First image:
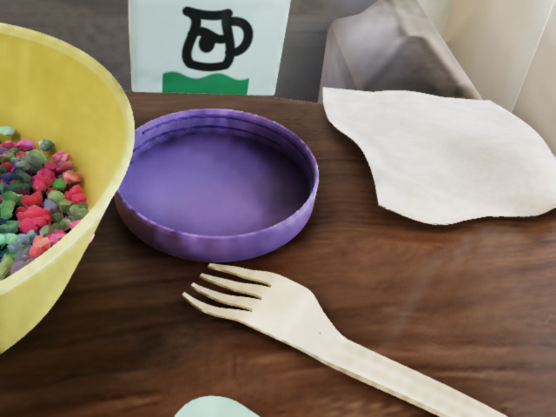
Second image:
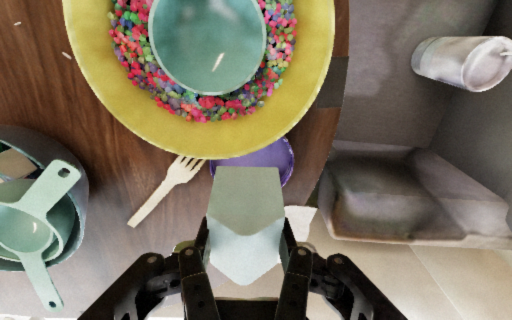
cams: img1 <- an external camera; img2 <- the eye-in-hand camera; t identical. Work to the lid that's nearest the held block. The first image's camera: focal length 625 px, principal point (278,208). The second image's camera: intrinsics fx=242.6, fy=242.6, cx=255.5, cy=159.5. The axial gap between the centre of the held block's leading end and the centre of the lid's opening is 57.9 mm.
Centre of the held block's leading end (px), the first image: (198,58)
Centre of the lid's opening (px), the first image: (216,165)
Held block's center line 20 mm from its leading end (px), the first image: (201,9)
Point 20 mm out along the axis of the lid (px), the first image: (216,129)
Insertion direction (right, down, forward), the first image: [-0.08, 0.74, 0.67]
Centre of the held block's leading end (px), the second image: (246,190)
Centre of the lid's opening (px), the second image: (251,165)
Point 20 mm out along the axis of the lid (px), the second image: (252,175)
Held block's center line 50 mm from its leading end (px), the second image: (245,235)
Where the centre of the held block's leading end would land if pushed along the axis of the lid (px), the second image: (246,158)
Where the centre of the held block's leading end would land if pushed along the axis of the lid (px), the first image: (198,175)

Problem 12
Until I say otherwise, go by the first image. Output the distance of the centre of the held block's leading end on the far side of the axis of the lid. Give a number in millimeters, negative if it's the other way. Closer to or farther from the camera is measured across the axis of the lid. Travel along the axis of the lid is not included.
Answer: -7

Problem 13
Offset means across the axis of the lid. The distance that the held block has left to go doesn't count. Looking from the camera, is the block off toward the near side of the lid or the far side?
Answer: Near side

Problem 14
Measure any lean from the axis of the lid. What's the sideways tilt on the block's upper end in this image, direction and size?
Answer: Right, 4°

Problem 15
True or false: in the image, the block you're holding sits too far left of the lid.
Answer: True

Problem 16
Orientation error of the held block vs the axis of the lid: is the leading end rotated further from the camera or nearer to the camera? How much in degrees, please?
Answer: 0°
